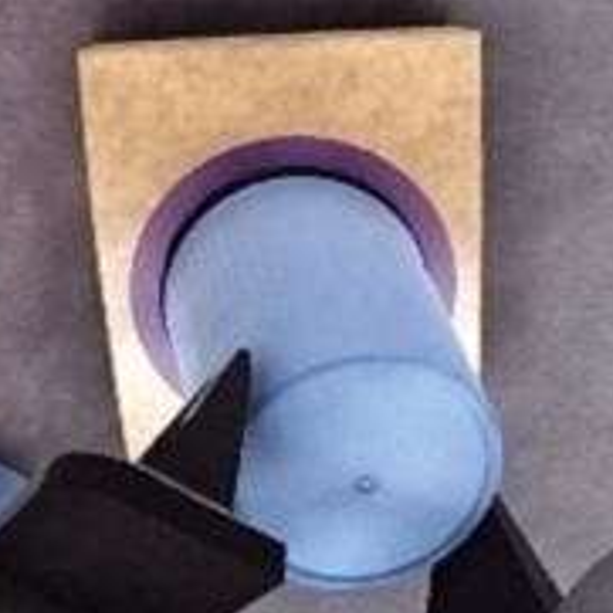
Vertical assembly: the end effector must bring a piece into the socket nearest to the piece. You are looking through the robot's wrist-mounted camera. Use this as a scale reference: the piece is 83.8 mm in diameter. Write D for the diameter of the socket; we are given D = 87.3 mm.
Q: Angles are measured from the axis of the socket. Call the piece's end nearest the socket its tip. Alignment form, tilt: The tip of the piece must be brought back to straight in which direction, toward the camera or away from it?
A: The tip must be brought back 3° toward the camera.

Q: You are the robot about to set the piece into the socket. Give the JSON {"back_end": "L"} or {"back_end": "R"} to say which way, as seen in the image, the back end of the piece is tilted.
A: {"back_end": "R"}
